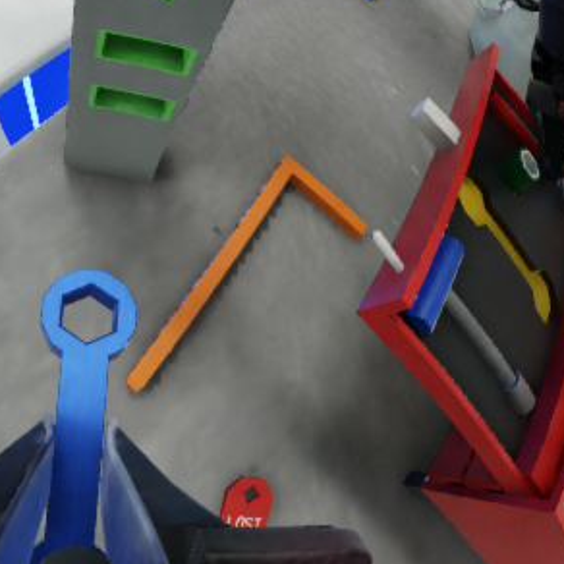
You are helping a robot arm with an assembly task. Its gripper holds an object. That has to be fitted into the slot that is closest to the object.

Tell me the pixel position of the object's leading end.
(91, 276)

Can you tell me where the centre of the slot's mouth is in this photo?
(145, 52)

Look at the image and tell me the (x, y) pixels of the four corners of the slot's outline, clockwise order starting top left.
(105, 32), (191, 50), (181, 73), (101, 56)

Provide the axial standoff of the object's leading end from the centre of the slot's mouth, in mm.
96.6 mm

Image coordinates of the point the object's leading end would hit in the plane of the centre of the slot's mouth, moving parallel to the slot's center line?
(130, 50)

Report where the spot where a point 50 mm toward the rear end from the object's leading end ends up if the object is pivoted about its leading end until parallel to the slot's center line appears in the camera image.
(64, 430)

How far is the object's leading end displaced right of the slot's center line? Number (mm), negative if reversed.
-5.9

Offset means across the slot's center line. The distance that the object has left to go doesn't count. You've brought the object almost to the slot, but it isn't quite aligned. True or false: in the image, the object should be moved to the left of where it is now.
False

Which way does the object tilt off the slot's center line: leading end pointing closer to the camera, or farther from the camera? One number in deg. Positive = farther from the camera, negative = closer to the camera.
9.3

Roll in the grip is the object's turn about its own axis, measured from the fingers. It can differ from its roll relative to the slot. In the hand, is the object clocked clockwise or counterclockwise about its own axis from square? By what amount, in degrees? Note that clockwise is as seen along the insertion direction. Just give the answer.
clockwise, 1.1°

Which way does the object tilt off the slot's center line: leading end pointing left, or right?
left

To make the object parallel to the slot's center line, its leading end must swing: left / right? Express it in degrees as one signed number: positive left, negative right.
-4.8
